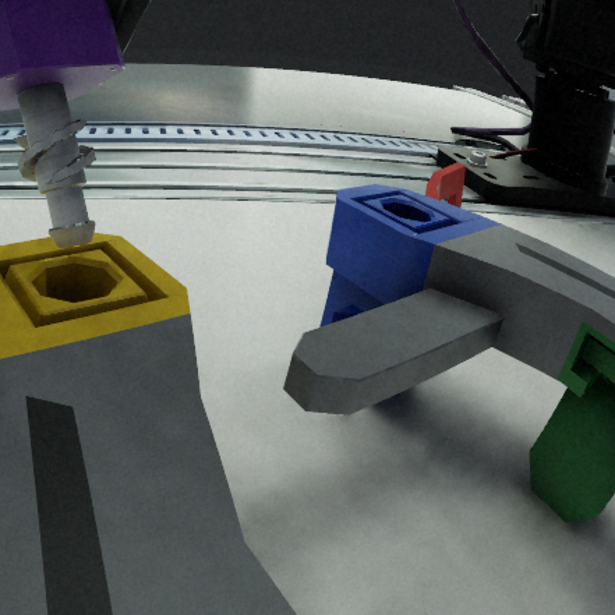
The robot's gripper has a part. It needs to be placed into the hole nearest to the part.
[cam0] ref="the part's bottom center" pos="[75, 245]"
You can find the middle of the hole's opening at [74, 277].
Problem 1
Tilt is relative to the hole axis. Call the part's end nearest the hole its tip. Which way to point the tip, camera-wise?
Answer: Away from the camera.
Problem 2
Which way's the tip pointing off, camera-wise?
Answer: Toward the camera.
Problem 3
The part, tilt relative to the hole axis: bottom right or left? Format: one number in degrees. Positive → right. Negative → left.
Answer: 11
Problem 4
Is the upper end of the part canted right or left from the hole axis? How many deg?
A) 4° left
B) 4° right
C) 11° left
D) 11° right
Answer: C
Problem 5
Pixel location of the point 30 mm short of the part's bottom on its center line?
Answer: [29, 47]
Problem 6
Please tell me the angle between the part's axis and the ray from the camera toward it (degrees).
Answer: 87°
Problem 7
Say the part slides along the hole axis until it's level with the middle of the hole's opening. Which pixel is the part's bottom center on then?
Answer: [75, 276]
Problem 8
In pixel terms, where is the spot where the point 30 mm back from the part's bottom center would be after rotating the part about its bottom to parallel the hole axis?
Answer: [69, 32]
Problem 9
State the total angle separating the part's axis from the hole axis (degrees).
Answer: 24°
